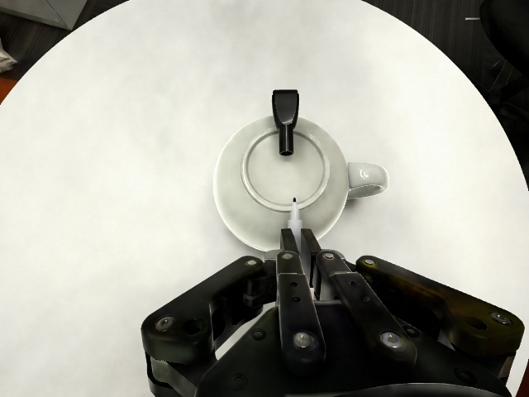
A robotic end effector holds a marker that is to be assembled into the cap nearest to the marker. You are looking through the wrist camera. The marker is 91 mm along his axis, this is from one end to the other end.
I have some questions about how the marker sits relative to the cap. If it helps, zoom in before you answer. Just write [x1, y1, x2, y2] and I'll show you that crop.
[230, 130, 350, 250]
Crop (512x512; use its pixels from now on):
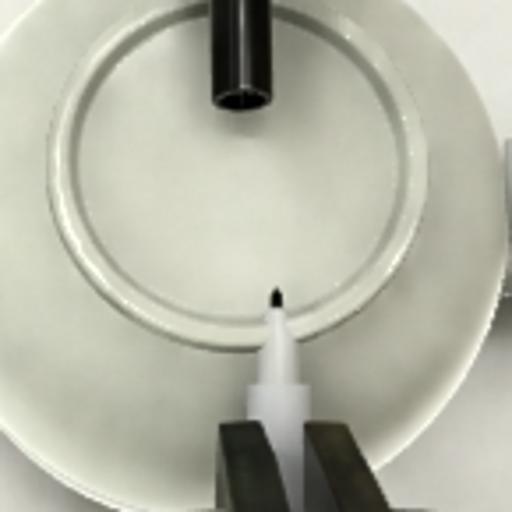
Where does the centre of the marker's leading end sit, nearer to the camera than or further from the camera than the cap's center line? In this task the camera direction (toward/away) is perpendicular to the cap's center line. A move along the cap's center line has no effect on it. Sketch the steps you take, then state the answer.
Leading end at (276, 285), cap at (242, 101)
Gap along the axis ≈ 28.9 mm
Pushed straight in, it lands at (271, 116)
Its miss has a component of 16.3 px further from the camera
Scale that way ≈ 2.21 px/mm
Offset = 16.3 / 2.21 = 7.4 mm
Answer: Further
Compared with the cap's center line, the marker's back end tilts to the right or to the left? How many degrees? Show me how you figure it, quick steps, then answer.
Leading end at (276, 285)
20 mm back along its center line: (278, 409)
If it were straight, that would be at (279, 408)
The difference has a component of 1.6 px to the left
At about 6.32 px/mm, that's 1.6 / 6.32 = 0.3 mm
Its back end leans asin(0.3 / 20) = 1° that way, so its leading end points to the right
Answer: Left, 1°
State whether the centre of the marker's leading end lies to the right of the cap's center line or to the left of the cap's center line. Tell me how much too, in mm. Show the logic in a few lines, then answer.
Leading end at (276, 285), cap at (242, 101)
Gap along the axis ≈ 28.9 mm
Pushed straight in, it lands at (271, 116)
Its miss has a component of 28.1 px to the right
Scale that way ≈ 6.12 px/mm
Offset = 28.1 / 6.12 = 4.6 mm
Answer: Right, 4.6 mm
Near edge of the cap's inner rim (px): (241, 92)
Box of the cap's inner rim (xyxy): [219, 92, 265, 109]
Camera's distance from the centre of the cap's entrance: 17.6 cm
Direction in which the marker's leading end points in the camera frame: [0.00, -1.00, 0.10]
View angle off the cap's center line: 69°
